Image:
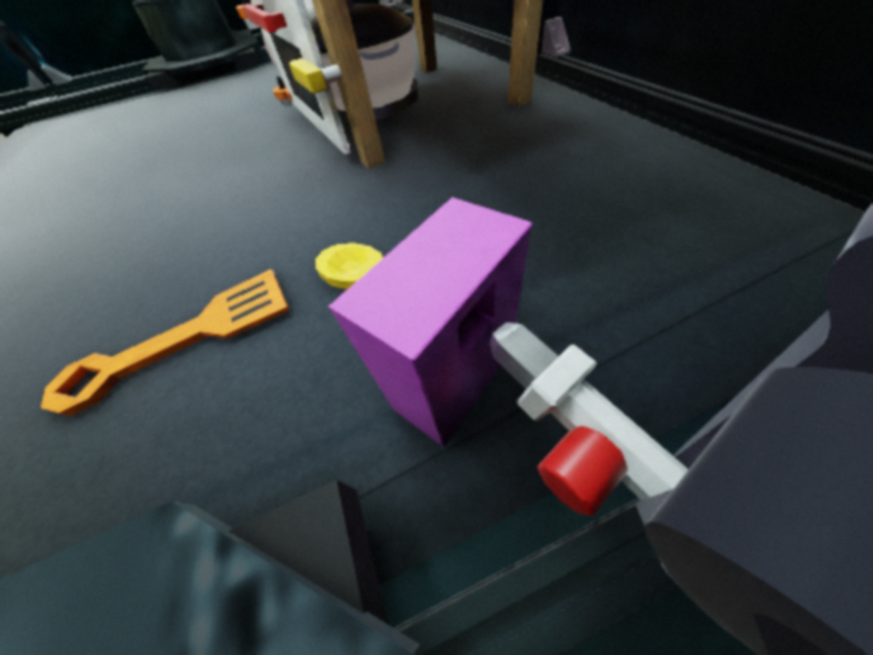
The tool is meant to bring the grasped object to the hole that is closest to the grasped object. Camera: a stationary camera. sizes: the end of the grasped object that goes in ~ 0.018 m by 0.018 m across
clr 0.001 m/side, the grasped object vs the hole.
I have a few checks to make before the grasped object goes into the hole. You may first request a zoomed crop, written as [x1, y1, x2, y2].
[360, 140, 790, 570]
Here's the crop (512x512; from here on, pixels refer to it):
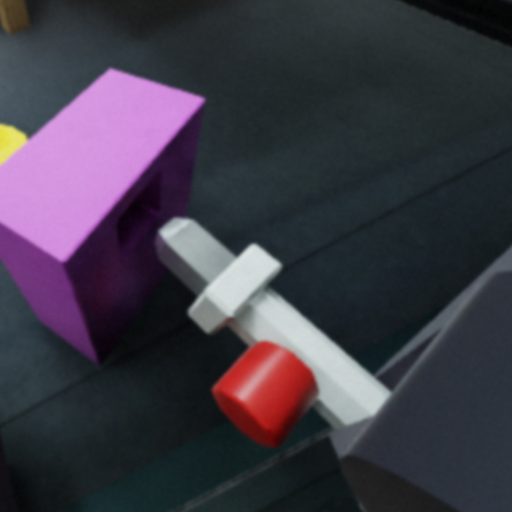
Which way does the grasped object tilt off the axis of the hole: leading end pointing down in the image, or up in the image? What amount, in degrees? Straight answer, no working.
15° up
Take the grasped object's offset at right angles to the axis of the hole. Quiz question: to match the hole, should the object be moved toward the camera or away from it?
Toward it
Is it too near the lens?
No
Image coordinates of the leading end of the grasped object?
[163, 229]
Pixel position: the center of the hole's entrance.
[140, 217]
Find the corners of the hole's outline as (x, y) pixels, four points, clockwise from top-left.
[162, 166], [159, 214], [120, 264], [116, 221]
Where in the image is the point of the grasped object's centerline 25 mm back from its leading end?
[241, 300]
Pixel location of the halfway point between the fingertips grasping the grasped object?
[380, 442]
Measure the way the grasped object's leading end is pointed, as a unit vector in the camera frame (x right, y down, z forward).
[-0.65, -0.66, 0.37]
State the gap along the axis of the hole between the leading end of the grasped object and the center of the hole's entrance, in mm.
6
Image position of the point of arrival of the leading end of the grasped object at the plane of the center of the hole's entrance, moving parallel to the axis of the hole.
[143, 219]
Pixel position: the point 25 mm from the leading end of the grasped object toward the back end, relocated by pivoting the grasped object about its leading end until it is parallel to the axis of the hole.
[259, 277]
